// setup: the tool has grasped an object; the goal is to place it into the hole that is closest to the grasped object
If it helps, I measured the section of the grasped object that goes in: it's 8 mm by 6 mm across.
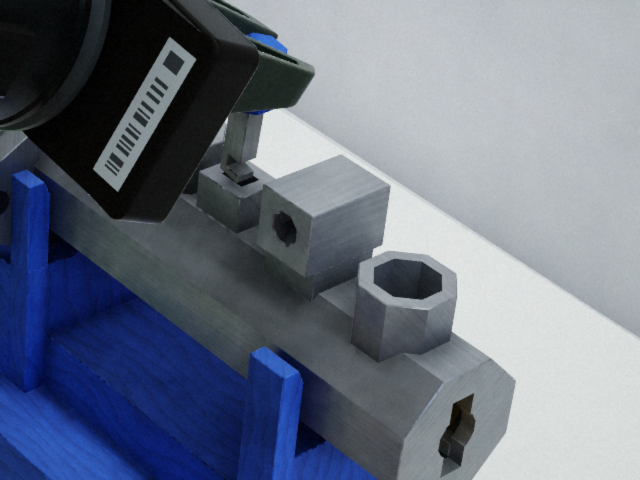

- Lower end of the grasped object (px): (236, 172)
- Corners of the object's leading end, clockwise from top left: (219, 168), (235, 161), (253, 177), (236, 183)
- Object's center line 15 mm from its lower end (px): (243, 130)
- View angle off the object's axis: 52°
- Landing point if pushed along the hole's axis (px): (235, 182)
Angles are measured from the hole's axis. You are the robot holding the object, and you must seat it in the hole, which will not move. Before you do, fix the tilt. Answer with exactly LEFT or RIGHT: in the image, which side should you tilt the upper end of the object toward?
LEFT
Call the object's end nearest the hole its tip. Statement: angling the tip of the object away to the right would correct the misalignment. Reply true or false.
true
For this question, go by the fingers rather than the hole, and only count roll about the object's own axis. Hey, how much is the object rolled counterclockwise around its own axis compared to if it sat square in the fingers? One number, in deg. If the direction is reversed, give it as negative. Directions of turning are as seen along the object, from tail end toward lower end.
1
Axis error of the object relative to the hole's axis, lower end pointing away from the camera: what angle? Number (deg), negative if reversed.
7
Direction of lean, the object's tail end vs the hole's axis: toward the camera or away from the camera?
Toward
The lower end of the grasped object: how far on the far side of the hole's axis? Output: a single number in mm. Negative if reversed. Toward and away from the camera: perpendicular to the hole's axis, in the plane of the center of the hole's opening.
-3
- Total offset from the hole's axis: 3 mm
